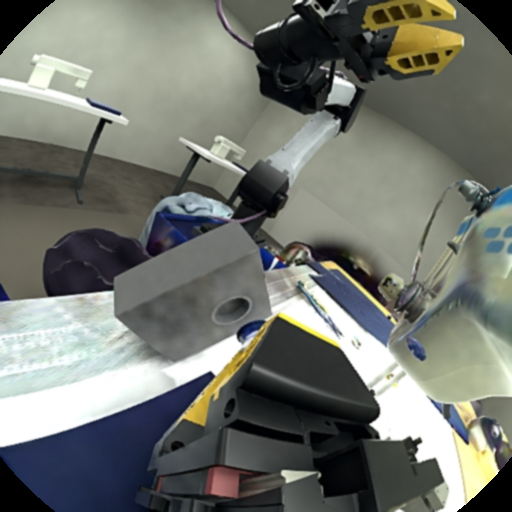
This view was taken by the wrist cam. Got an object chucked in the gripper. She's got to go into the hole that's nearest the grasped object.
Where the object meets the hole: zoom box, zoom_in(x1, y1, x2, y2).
zoom_in(210, 260, 310, 360)
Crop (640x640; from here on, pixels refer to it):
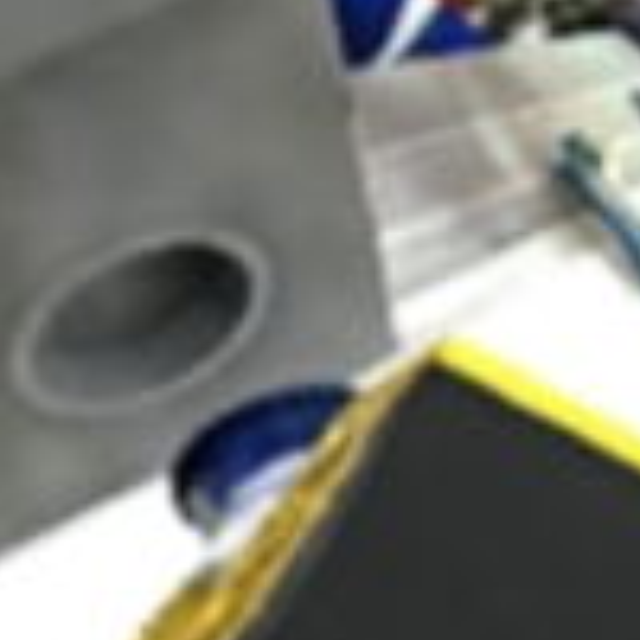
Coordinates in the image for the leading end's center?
(284, 460)
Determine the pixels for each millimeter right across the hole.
10.1
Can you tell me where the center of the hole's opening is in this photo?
(143, 327)
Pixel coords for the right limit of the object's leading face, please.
(394, 414)
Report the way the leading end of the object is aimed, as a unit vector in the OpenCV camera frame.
[-0.31, -0.56, 0.77]
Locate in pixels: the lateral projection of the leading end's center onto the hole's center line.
(225, 483)
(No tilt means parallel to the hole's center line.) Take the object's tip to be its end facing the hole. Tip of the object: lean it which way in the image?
Left
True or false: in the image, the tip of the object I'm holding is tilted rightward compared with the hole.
True
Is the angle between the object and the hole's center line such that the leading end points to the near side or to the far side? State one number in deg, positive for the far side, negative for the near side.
+7
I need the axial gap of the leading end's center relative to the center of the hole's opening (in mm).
19.3 mm
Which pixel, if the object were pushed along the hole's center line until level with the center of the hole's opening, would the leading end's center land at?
(198, 307)
